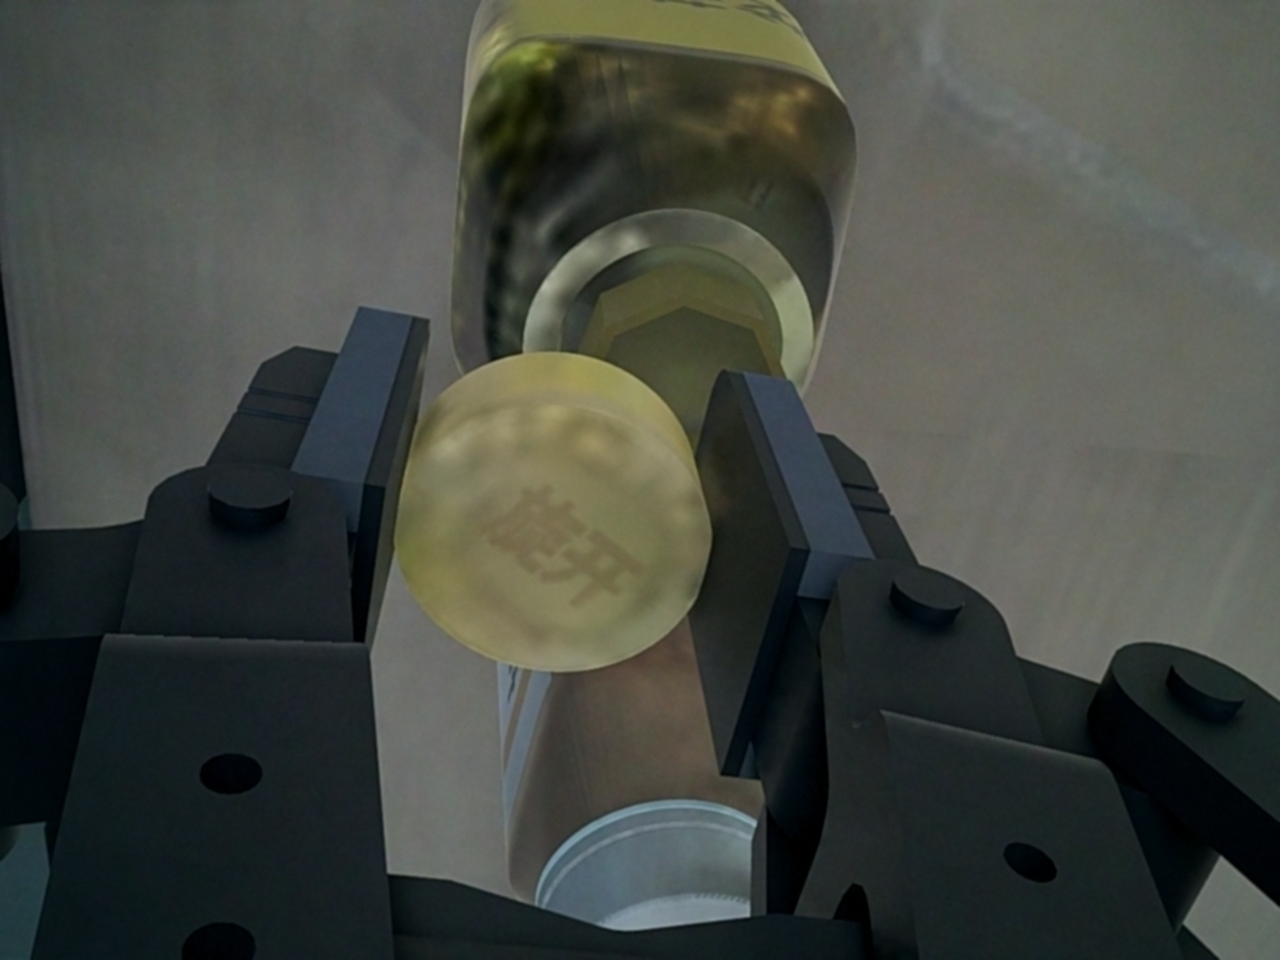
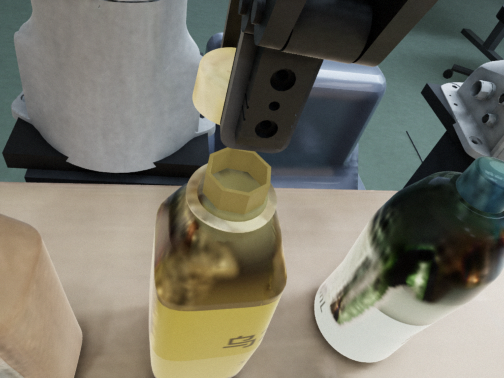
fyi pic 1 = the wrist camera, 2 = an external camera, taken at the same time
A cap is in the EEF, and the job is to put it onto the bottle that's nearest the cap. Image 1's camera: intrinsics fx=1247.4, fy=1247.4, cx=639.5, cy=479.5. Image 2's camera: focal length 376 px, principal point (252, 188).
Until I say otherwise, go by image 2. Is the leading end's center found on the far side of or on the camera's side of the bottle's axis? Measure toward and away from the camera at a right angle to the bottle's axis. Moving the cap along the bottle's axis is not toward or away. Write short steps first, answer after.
Image 2: leading end at (233, 104), bottle at (239, 169)
Image 1: leading end at (549, 481), bottle at (684, 396)
Let g be the gap along the axis, d the offset away from image 2's camera, and s the offset to the right in image 2
s ≈ -7.1 mm
In image 2 it looks 21.6 mm out along the axis: 0.72 g + 0.7 d + 0.03 s = 21.6
In image 1 it looks 5.3 mm out along the axis: 0.44 g - 0.53 d - 0.72 s = 5.3
Solving: g = 17.0 mm, d = 13.7 mm
=> Far side

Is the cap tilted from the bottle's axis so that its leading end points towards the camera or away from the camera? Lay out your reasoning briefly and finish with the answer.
If it were straight, the cap would be seen about 55° from end-on
It's seen about 57° from end-on
Its rear end leans 57 - 55 = 2° away from the camera, so its leading end points towards the camera
=> Towards

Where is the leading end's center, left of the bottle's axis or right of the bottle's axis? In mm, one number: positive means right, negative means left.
-7.1

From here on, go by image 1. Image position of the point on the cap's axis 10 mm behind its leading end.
(548, 529)

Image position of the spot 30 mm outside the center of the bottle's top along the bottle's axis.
(716, 535)

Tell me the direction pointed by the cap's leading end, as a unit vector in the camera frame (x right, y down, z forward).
[-0.05, -0.46, 0.88]

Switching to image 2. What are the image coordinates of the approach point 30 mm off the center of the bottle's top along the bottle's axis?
(257, 100)

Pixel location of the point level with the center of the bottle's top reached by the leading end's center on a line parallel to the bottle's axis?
(226, 140)

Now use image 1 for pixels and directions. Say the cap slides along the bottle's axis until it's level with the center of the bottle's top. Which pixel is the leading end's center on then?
(548, 408)
